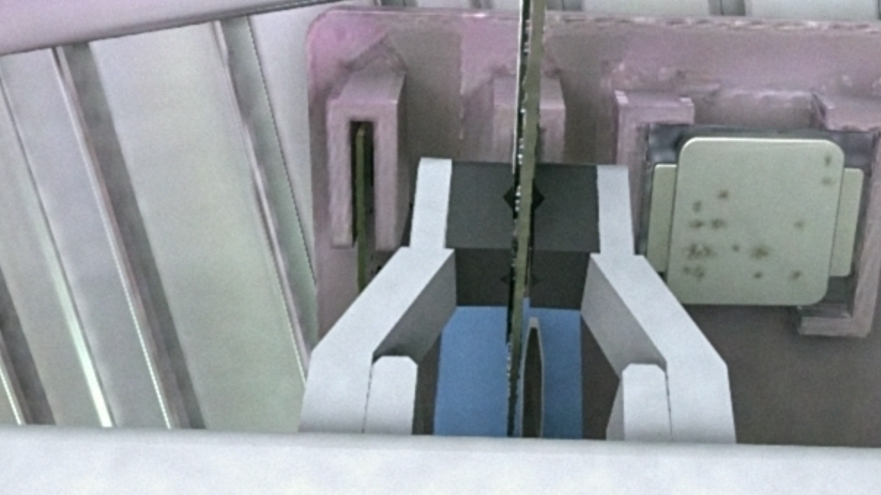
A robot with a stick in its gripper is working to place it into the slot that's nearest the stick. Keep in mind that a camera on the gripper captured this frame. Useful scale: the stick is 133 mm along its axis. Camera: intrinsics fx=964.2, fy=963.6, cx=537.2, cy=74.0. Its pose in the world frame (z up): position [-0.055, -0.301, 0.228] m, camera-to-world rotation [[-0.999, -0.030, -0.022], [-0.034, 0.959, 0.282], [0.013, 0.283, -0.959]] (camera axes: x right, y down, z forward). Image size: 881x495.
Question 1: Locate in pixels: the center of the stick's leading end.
x=512, y=363
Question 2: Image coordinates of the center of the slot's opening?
x=532, y=395
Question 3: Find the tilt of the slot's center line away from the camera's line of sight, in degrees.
22.8°
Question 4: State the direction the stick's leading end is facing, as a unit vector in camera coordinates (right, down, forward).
[-0.05, 0.64, 0.76]
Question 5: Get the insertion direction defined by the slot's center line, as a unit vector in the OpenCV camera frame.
[-0.04, 0.66, 0.75]
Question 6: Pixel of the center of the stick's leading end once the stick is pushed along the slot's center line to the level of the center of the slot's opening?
x=511, y=374
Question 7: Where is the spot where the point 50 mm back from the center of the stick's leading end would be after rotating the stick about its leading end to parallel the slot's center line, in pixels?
x=516, y=239
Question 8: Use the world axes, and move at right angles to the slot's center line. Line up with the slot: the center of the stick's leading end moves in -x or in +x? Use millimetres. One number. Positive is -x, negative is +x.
4
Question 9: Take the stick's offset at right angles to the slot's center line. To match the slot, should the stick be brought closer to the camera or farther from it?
Closer
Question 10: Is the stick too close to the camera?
No.
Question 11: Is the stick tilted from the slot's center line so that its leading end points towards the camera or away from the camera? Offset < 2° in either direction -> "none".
none
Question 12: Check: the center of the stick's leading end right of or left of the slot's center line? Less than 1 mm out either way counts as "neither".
left
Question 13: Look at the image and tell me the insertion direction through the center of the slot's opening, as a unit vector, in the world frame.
[0.00, 0.84, -0.54]
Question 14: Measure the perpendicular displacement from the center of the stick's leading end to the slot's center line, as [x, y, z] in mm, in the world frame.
[-4.5, 2.5, 4.0]
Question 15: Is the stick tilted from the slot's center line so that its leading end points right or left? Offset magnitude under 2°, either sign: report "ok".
ok
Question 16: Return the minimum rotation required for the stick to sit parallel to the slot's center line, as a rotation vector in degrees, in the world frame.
[1, 0, 0]
